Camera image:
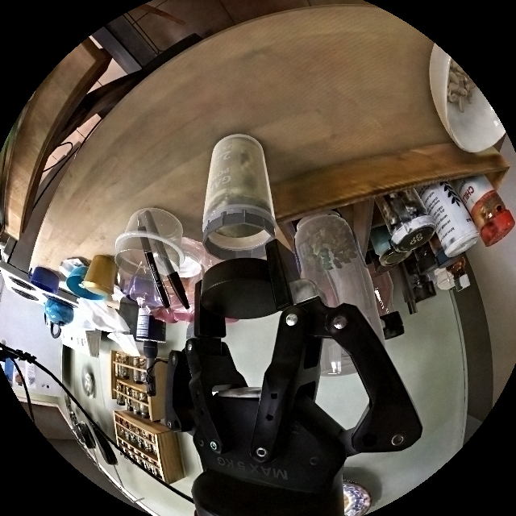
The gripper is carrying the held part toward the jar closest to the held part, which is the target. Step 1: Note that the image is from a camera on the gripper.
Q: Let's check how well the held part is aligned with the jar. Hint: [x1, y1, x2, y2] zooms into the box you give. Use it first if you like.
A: [180, 210, 310, 340]
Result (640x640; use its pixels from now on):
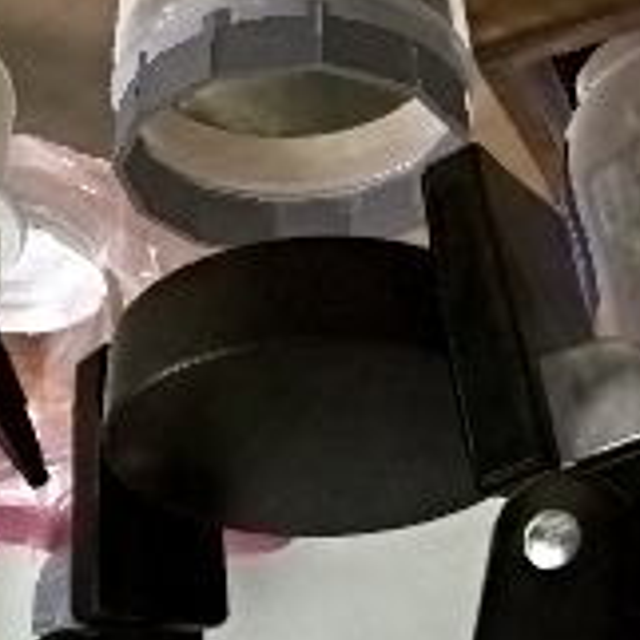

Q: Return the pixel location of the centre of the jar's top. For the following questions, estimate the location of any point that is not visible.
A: [294, 176]

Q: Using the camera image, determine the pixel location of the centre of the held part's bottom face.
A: [321, 364]

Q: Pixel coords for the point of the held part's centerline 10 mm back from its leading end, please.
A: [324, 436]

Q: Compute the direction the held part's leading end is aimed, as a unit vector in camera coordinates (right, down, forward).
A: [-0.06, -0.78, 0.63]

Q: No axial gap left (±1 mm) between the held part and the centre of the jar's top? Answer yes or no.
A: no

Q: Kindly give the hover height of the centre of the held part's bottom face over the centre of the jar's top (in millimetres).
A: 23.0 mm

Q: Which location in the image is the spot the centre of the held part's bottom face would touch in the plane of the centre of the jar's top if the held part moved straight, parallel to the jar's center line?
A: [313, 204]

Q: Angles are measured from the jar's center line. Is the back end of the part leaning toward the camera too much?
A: Yes

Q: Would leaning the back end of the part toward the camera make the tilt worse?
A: Yes

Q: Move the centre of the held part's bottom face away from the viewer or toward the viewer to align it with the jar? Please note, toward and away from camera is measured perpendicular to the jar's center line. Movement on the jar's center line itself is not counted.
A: toward

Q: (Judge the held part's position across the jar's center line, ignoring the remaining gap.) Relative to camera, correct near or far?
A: Near

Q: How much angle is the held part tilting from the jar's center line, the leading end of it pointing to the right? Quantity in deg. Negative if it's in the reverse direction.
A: 1
